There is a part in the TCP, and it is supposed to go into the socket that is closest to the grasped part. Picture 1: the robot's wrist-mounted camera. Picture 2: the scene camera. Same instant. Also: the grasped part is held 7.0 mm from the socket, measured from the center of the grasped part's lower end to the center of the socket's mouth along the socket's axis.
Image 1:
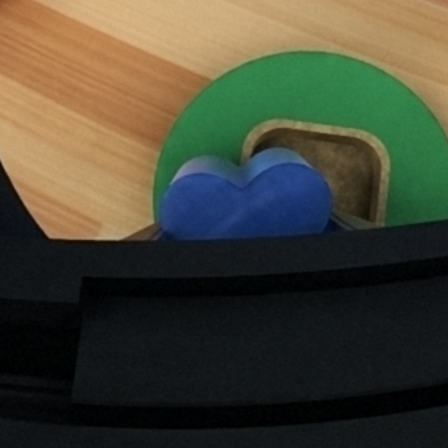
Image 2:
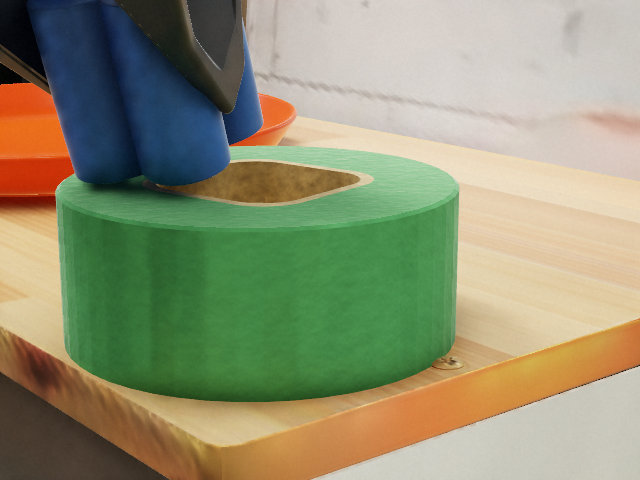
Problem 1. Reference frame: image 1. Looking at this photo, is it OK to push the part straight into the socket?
Not yet. Swing the part's top 17° up in the image, pivoting on its bottom. Twist it 16° clockwise, as seen from its top. Shift the part 18.5 mm right and 7.0 mm up in the image. Then push it straight in.
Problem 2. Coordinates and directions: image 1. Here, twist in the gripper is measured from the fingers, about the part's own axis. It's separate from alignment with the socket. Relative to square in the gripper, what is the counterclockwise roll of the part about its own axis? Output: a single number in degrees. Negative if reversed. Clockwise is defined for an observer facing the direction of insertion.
3
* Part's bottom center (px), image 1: (246, 217)
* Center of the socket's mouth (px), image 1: (312, 195)
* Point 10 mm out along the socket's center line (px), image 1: (317, 190)
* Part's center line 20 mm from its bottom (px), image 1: (248, 233)
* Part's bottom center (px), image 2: (170, 147)
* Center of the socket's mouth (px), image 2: (259, 180)
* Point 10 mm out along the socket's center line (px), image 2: (258, 135)
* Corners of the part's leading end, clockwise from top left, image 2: (59, 183), (137, 112), (275, 112), (209, 187)
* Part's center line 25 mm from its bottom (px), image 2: (144, 41)
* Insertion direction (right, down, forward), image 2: [0.00, 0.97, 0.25]
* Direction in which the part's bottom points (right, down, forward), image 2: [0.16, 0.86, 0.48]
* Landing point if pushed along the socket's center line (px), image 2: (171, 178)
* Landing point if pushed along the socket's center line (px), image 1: (245, 220)
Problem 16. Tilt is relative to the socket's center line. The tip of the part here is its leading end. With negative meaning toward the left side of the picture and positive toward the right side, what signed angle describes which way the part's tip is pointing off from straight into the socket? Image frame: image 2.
+10°
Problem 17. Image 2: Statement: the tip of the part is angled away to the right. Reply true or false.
true
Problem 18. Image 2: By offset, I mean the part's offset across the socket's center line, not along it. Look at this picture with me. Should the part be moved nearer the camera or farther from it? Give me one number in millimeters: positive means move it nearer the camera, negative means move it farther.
+4.5 mm
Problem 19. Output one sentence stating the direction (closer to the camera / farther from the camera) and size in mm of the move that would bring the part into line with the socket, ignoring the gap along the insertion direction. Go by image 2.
Move it 4.5 mm closer to the camera.
